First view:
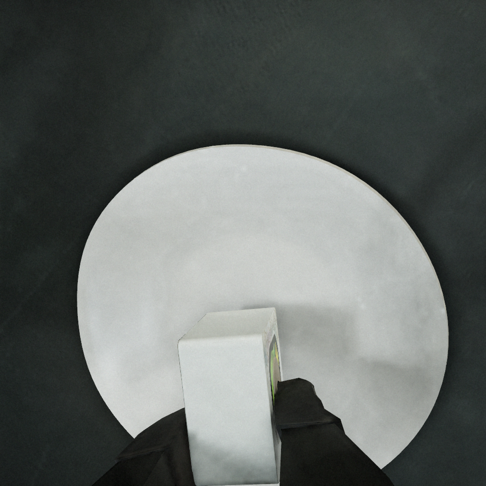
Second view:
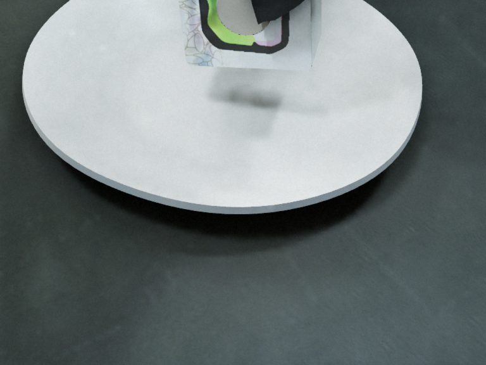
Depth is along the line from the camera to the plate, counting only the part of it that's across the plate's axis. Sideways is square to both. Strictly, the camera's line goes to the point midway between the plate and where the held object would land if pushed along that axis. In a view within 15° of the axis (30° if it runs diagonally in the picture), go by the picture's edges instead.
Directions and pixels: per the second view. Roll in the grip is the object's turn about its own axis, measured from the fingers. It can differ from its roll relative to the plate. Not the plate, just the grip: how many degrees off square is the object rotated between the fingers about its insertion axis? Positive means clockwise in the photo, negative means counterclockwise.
9°
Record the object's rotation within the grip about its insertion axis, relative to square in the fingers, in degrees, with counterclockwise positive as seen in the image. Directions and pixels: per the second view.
-9°
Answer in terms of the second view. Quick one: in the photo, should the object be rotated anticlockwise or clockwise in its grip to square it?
It should be rotated anticlockwise in its grip.
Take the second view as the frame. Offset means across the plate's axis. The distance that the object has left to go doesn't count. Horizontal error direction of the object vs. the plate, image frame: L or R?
R
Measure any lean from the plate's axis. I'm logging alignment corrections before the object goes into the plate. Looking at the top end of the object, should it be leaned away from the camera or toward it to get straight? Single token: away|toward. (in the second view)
toward
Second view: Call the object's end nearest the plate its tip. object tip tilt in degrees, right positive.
8
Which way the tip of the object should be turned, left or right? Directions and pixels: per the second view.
It should be turned to the left.
